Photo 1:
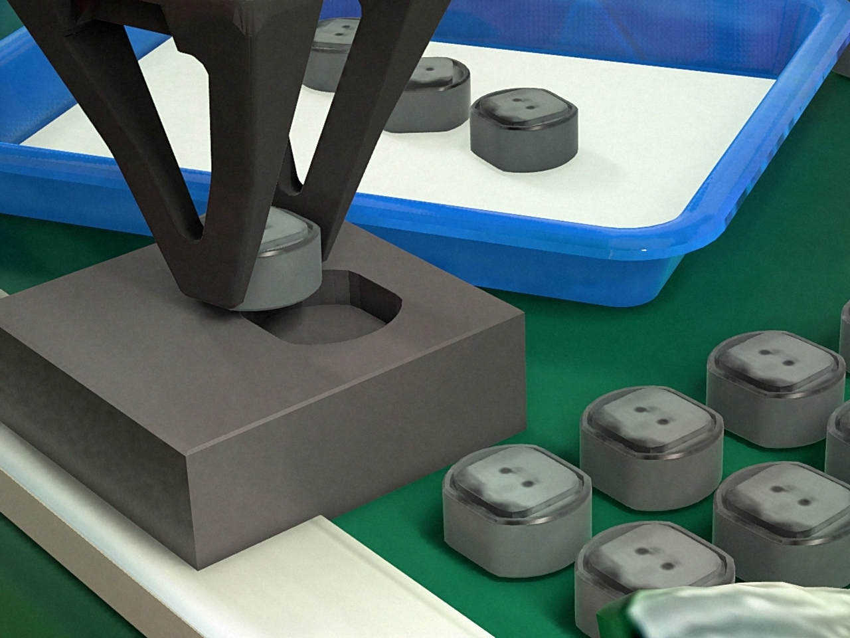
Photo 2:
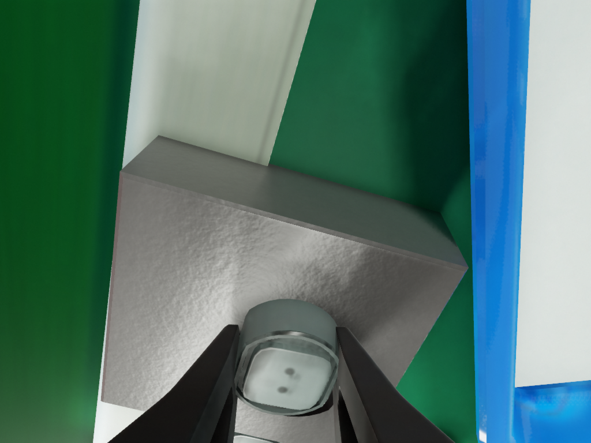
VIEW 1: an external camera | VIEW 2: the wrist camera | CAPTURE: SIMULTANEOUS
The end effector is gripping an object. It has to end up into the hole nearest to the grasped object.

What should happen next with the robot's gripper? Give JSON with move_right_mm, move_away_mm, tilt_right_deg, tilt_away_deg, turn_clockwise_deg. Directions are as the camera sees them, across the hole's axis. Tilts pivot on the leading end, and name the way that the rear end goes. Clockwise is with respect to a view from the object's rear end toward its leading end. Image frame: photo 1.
{"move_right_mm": 13.3, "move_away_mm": -9.5, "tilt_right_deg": -2, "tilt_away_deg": -3, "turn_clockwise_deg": 0}
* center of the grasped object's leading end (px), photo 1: (254, 286)
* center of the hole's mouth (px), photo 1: (320, 305)
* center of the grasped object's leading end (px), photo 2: (286, 338)
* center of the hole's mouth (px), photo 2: (291, 379)
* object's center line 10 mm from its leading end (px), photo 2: (286, 368)
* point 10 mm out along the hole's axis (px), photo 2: (289, 410)
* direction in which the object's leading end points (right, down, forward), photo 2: [-0.01, -0.48, 0.88]
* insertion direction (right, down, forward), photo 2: [0.05, -0.49, 0.87]
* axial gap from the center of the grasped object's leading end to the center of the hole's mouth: 1 mm
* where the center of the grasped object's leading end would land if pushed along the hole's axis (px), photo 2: (286, 336)
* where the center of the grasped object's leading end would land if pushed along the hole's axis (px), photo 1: (254, 289)
